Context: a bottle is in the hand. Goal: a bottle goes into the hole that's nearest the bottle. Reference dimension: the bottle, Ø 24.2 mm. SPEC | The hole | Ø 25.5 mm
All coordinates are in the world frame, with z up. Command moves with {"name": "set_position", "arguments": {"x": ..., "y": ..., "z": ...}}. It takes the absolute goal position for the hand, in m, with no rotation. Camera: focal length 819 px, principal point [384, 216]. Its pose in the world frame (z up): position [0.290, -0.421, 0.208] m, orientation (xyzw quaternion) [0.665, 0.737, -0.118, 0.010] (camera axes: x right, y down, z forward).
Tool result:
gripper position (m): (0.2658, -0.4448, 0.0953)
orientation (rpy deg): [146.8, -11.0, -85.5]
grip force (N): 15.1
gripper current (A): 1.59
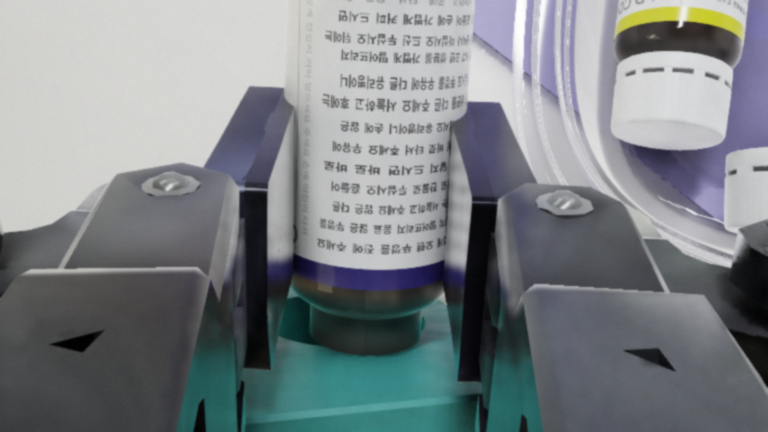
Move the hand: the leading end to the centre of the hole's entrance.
{"name": "set_position", "arguments": {"x": 0.2642, "y": -0.4500, "z": 0.0883}}
